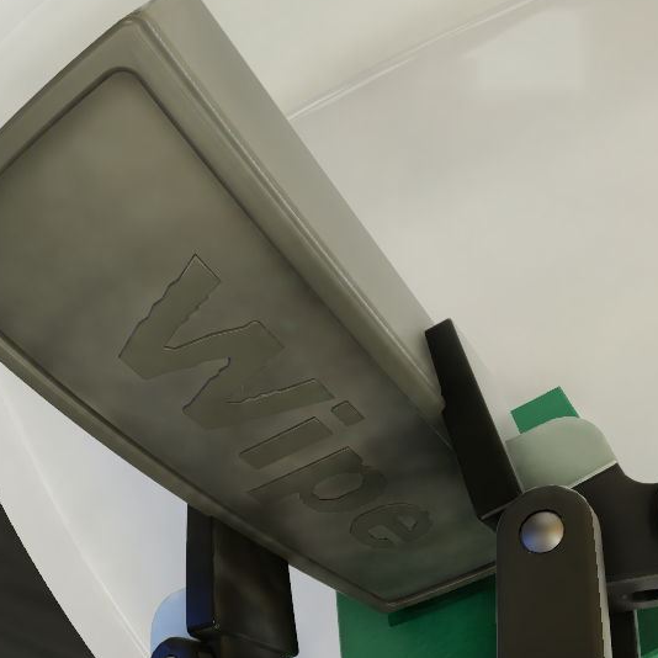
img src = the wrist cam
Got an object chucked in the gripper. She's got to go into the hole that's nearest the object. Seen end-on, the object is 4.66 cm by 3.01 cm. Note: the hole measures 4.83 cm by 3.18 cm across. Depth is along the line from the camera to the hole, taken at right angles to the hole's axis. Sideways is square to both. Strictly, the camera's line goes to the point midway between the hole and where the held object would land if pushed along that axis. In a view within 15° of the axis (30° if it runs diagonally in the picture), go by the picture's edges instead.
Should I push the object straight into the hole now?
No. Tilt the object's rear end 8° to the right and 10° away from the viewer, pivoting on its leading end. Turn it 4° anticlockwise, as seen from its rear end. Then push it straight in.

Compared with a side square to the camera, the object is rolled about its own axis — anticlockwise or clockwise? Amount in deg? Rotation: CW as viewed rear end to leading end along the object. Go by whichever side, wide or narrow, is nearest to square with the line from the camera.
clockwise, 30°

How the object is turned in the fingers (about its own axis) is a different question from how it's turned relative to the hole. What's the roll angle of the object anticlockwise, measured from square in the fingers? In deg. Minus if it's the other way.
-2

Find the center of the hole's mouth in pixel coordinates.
[467, 543]

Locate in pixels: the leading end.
[456, 531]

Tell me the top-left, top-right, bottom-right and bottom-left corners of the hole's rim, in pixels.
[375, 534], [535, 462], [577, 548], [389, 627]

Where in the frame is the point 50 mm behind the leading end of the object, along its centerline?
[340, 430]

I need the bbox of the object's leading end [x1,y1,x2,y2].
[367, 444, 563, 616]

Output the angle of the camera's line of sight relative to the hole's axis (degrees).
41°

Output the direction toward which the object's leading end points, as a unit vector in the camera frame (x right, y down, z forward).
[0.47, 0.67, 0.58]

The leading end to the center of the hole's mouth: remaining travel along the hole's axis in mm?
6.6 mm

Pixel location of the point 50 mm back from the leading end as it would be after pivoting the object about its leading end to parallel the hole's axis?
[356, 385]

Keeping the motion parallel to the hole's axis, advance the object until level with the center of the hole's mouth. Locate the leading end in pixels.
[466, 545]

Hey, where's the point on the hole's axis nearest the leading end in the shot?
[457, 529]
